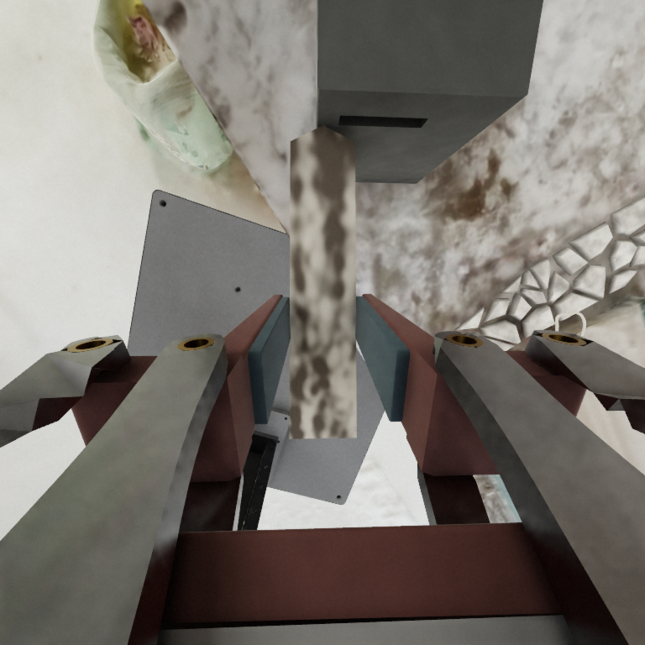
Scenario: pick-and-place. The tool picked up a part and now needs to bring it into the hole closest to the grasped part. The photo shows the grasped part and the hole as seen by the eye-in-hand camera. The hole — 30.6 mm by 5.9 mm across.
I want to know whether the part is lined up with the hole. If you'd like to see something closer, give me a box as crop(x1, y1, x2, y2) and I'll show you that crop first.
crop(140, 90, 480, 430)
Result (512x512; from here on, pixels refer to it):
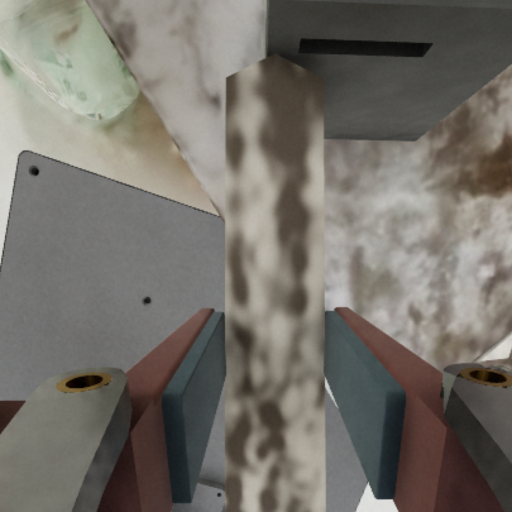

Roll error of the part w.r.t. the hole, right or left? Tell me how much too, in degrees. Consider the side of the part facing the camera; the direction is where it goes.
left, 1°

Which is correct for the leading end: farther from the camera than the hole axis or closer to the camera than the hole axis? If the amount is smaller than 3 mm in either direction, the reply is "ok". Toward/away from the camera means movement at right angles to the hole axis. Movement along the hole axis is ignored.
ok

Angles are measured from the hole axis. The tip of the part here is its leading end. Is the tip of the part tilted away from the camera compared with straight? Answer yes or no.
no
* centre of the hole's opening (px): [364, 48]
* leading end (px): [274, 54]
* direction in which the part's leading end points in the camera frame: [0.00, -0.95, -0.30]
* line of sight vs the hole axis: 64°
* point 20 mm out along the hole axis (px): [358, 141]
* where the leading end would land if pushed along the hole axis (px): [274, 53]
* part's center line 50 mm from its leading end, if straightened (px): [272, 266]
